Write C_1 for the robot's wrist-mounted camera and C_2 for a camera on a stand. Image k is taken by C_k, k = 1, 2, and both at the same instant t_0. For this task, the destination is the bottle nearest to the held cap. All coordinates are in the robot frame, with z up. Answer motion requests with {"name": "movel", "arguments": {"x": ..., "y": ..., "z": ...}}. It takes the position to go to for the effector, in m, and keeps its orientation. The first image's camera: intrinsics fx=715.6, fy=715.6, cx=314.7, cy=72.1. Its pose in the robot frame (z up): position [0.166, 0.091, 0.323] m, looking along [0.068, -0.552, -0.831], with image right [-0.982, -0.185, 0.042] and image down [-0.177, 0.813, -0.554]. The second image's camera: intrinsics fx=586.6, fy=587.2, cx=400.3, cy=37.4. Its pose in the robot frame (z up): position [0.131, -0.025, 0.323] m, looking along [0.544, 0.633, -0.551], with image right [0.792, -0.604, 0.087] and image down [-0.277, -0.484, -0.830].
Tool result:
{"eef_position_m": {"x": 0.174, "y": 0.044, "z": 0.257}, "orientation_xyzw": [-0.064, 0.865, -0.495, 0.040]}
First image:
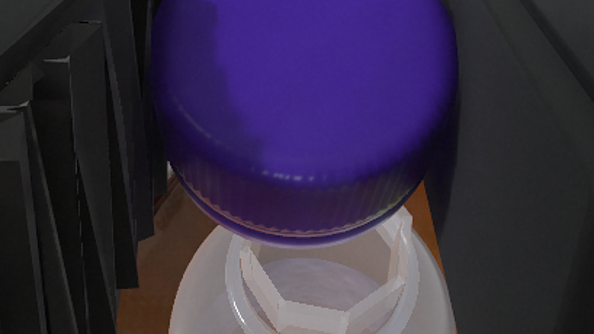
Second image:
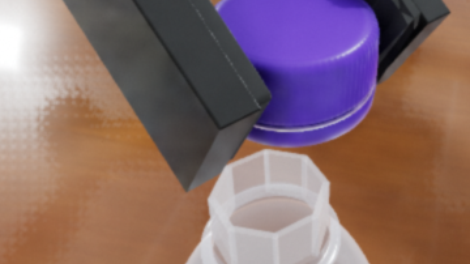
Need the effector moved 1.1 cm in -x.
{"name": "movel", "arguments": {"x": 0.163, "y": 0.044, "z": 0.257}}
